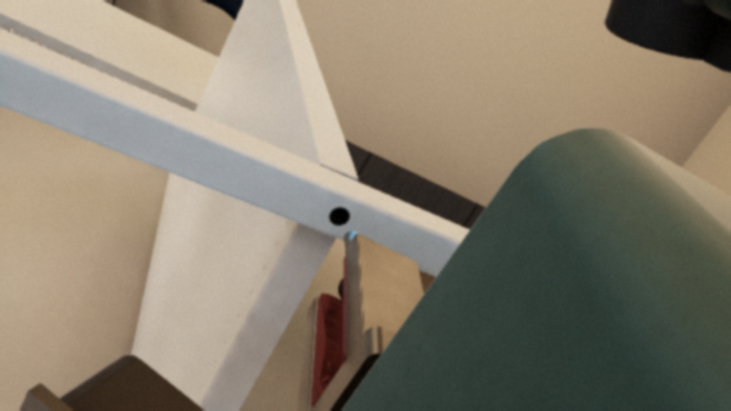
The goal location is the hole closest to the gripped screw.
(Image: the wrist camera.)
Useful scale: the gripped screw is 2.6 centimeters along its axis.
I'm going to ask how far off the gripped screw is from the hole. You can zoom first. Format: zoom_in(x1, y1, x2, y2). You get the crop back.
zoom_in(280, 130, 430, 280)
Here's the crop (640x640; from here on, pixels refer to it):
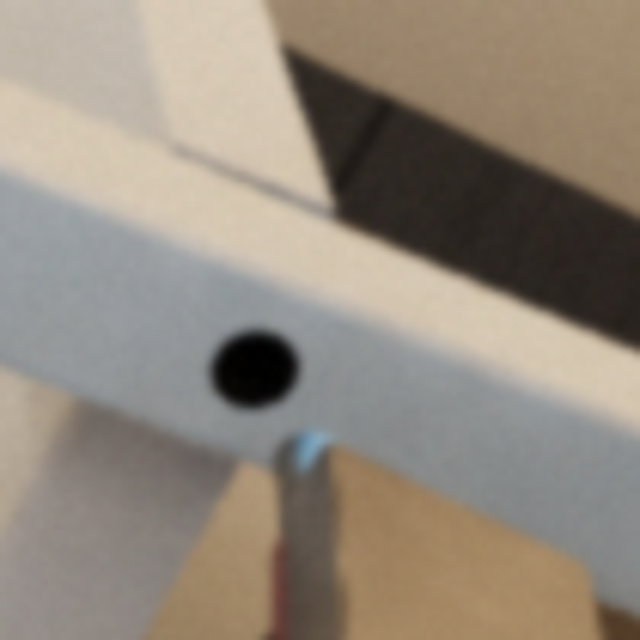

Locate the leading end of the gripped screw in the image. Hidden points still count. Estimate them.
(309, 457)

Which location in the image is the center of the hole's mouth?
(254, 369)

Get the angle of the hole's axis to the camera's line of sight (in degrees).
29°

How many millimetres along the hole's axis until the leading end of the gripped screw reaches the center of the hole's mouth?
17 mm

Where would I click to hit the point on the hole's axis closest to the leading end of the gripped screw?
(287, 494)

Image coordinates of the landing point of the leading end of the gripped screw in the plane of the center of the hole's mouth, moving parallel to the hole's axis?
(274, 335)

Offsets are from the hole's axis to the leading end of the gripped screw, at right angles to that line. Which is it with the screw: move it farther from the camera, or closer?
Move it farther from the camera, 2 mm.

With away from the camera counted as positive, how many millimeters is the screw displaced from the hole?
-2 mm

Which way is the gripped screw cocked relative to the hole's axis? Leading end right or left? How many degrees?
Can't tell exactly from this view: somewhere between 24° left and 20° right. A closer look or another angle would help.

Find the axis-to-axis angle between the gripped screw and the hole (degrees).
5°
